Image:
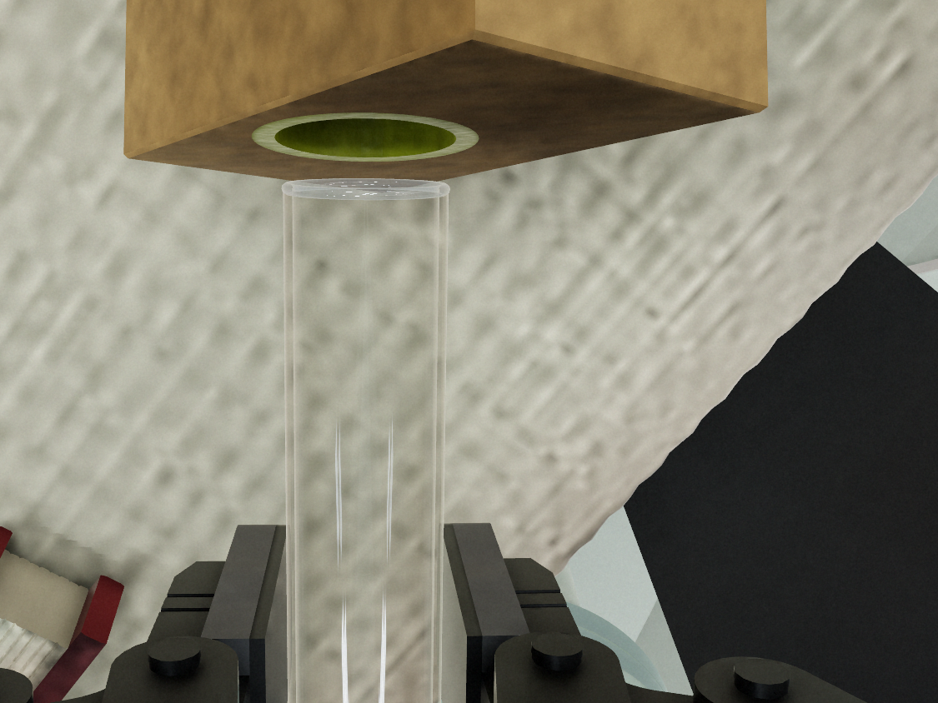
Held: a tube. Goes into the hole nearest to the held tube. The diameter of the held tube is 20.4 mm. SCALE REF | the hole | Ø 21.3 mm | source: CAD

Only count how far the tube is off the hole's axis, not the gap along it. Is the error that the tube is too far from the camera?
Yes
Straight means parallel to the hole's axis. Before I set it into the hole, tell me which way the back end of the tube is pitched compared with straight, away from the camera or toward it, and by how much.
Away from the camera by 13.6°
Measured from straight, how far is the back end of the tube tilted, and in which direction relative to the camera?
13.6°, away from the camera
